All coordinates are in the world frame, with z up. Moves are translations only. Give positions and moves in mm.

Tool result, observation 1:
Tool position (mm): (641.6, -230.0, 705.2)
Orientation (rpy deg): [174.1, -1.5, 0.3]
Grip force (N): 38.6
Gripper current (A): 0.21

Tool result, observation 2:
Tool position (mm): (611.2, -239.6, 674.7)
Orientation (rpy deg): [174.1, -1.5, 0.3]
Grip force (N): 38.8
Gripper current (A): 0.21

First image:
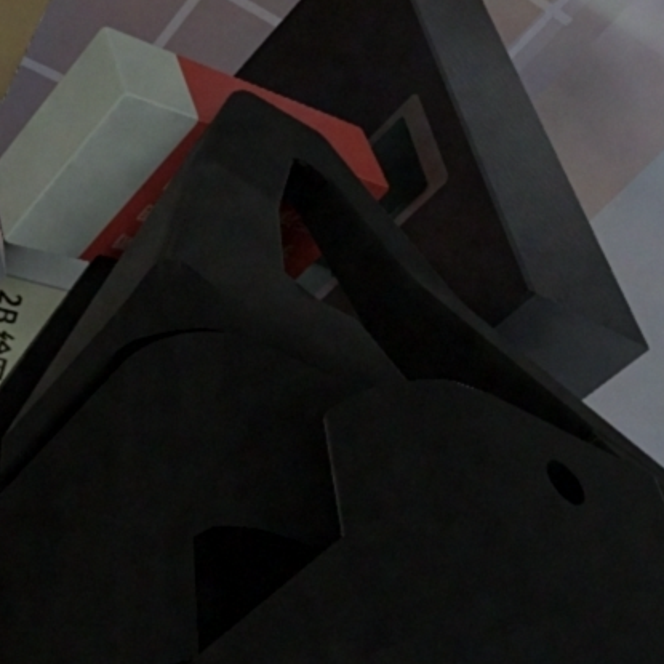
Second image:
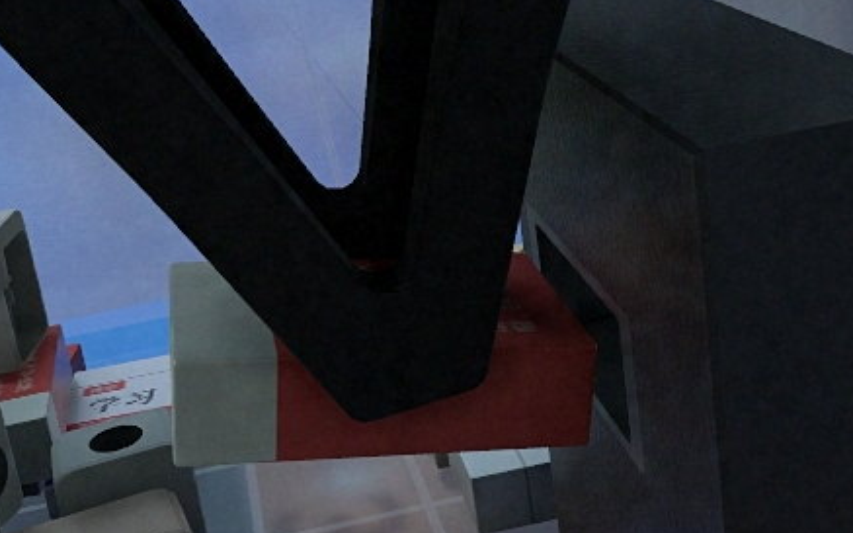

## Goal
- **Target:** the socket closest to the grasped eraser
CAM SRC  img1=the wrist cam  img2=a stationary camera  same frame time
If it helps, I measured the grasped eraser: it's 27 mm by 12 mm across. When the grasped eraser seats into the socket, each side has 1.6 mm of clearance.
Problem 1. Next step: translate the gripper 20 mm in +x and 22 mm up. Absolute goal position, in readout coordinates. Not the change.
(631.2, -239.6, 696.7)
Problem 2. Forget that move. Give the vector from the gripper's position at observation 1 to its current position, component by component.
(-30.4, -9.6, -30.5)
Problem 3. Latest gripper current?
0.21 A
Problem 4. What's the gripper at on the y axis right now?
-239.6 mm
